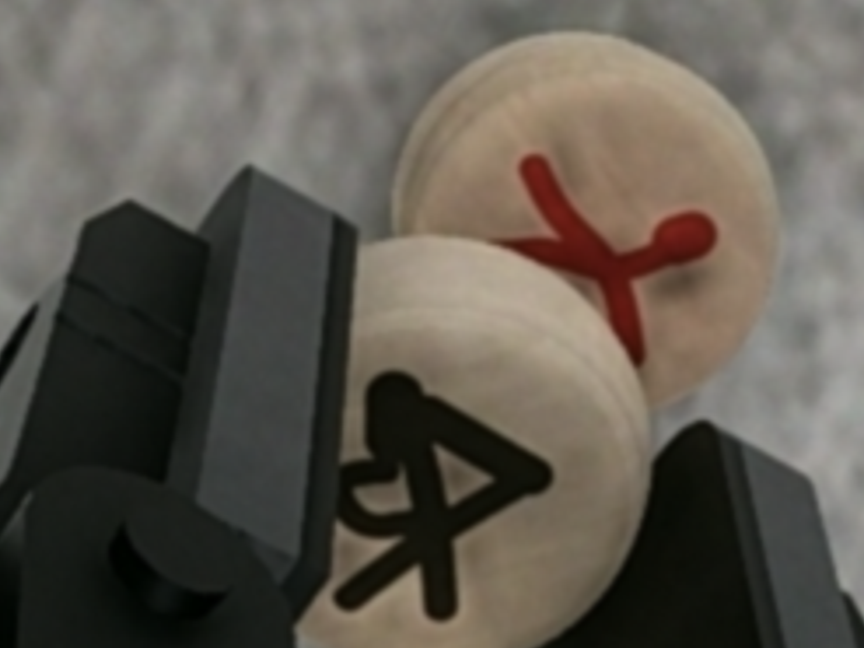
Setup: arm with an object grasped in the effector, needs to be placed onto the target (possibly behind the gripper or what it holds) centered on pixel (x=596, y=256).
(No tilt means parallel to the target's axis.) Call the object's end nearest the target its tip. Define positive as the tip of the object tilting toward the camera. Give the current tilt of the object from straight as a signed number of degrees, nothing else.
11
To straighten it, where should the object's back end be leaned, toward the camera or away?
It should be leaned toward the camera.
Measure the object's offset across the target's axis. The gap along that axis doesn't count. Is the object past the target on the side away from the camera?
Yes
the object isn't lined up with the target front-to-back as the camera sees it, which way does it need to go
forward, toward the camera
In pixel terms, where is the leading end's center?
[429, 405]
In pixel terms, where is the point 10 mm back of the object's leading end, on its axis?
[430, 496]
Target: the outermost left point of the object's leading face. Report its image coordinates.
[231, 431]
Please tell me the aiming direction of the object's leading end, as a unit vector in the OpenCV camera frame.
[-0.02, -0.40, 0.92]
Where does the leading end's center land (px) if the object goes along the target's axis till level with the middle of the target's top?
[426, 326]
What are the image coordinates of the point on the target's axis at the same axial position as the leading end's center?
[616, 328]
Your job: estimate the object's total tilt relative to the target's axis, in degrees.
11
